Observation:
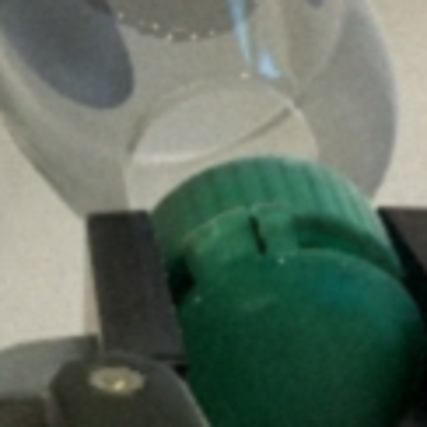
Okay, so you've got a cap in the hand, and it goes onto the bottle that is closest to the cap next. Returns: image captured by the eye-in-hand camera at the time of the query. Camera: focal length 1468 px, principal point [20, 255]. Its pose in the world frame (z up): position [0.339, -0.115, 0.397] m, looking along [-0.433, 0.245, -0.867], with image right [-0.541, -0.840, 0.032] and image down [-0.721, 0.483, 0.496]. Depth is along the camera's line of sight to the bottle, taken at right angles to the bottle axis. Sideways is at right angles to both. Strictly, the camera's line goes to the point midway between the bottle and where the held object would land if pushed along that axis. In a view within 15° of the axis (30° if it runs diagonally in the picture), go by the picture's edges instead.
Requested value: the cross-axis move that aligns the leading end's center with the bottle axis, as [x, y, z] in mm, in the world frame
[5.0, -0.9, 0.0]
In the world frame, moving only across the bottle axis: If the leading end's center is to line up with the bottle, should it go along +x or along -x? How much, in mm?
5 mm +x
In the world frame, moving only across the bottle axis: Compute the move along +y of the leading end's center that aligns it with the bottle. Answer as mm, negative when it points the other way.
-1
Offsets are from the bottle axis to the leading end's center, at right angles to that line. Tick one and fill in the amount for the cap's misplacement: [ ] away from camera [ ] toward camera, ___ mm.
Away from camera, 5 mm
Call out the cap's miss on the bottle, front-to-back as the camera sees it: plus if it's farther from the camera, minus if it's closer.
+5 mm
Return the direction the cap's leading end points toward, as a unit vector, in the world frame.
[0.02, -0.01, -1.00]
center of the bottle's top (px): [218, 163]
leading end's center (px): [256, 270]
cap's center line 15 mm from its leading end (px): [280, 345]
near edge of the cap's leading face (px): [219, 162]
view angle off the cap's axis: 33°
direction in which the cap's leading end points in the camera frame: [-0.04, -0.51, 0.86]
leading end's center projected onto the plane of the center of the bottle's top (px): [231, 196]
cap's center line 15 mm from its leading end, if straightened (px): [280, 343]
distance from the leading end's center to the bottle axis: 5 mm
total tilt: 1°
